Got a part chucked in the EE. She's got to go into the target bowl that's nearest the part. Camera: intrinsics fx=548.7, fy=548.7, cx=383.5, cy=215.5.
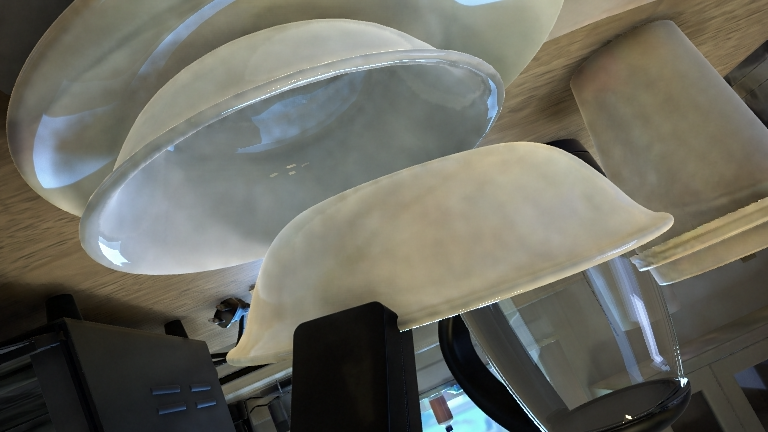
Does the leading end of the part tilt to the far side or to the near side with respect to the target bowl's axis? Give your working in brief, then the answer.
If it were straight, the part would be seen about 74° from end-on
It's seen about 83° from end-on
Its rear end leans 83 - 74 = 9° to the far side, so its leading end points to the near side
Final answer: Near side

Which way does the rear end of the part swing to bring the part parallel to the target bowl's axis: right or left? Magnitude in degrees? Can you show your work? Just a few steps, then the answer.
Leading end at (407, 182)
30 mm back along its center line: (436, 271)
If it were straight, that would be at (446, 267)
The difference has a component of 8.7 px left
At about 3.17 px/mm, that's 8.7 / 3.17 = 2.7 mm
Its rear end leans asin(2.7 / 30) = 5° that way, so its leading end points right
Final answer: 5 degrees right

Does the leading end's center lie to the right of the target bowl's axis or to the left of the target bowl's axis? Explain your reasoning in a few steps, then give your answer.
Leading end at (407, 182), target bowl at (312, 188)
Gap along the axis ≈ 11.5 mm
Pushed straight in, it lands at (393, 152)
Its miss has a component of 88.4 px right
Scale that way ≈ 3.04 px/mm
Offset = 88.4 / 3.04 = 29.1 mm
Final answer: Right
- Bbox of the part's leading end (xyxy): [289, 137, 526, 221]
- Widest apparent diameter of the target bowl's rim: 417 px
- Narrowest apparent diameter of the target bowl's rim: 147 px
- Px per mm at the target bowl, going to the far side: 1.0
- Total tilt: 11 degrees
